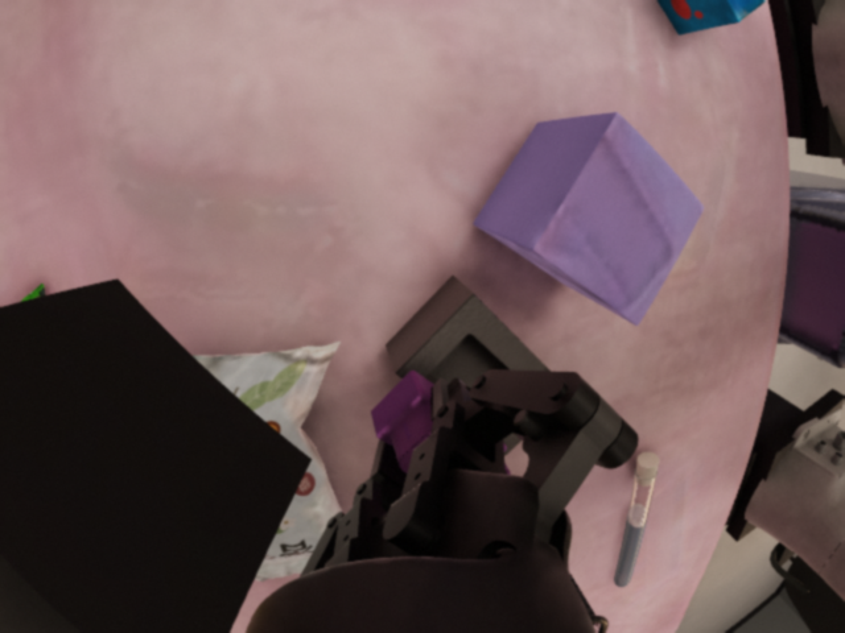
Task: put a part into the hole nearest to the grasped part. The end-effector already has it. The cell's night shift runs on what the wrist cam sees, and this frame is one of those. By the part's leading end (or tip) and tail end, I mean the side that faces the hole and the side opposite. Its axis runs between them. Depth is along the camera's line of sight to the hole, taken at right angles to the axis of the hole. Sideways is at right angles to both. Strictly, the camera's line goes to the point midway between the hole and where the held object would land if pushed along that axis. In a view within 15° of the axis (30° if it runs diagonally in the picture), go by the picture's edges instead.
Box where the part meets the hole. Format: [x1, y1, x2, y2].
[210, 193, 650, 633]
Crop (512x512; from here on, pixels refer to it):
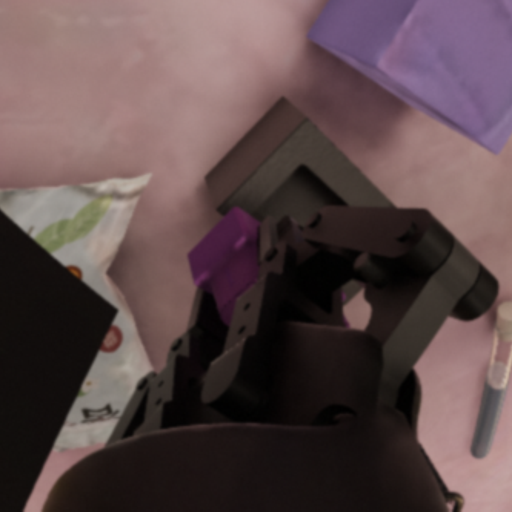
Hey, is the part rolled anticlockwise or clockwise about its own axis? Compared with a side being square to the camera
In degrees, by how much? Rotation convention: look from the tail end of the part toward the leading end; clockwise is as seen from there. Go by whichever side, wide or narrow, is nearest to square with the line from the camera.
27° anticlockwise
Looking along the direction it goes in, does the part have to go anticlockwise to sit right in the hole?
No
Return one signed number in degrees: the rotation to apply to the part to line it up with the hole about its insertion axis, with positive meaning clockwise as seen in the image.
2
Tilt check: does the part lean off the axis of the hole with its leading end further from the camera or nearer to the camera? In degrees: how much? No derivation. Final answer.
5° nearer
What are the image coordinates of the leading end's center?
(263, 265)
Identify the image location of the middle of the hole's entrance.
(323, 230)
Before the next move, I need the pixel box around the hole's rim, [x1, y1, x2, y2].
[249, 162, 387, 286]
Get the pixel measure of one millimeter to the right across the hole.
2.3
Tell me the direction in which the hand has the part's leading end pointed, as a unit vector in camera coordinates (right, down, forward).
[-0.24, -0.41, 0.88]
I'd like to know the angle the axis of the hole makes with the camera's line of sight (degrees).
37
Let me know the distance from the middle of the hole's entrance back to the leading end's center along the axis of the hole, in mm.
6
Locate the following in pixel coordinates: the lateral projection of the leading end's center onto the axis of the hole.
(328, 237)
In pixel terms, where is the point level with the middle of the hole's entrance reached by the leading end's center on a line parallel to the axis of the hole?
(260, 257)
